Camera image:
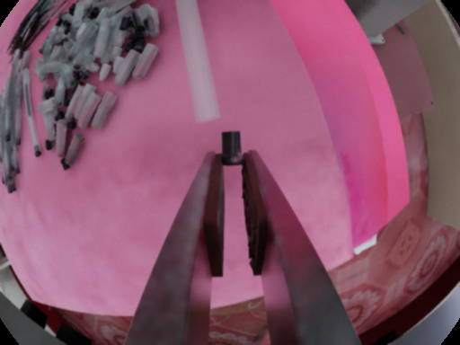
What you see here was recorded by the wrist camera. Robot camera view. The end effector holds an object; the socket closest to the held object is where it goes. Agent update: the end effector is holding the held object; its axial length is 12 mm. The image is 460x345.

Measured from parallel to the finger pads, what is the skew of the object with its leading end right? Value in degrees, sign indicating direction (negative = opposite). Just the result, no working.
-1
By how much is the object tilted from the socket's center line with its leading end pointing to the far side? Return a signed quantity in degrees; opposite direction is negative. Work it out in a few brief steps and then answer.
If it were straight, the object would be seen about 87° from end-on
It's seen about 86° from end-on
Its back end leans 87 - 86 = 1° to the near side, so its leading end points to the far side
=> 1
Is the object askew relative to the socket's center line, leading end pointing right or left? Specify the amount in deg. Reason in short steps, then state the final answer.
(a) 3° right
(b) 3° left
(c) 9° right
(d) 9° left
Leading end at (230, 132)
10 mm back along its center line: (232, 159)
If it were straight, that would be at (236, 158)
The difference has a component of 4.1 px left
At about 2.71 px/mm, that's 4.1 / 2.71 = 1.5 mm
Its back end leans asin(1.5 / 10) = 9° that way, so its leading end points right
=> c
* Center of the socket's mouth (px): (208, 119)
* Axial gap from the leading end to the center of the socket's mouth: 6.8 mm
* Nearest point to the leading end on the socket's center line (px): (211, 136)
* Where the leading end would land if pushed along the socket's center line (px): (227, 114)
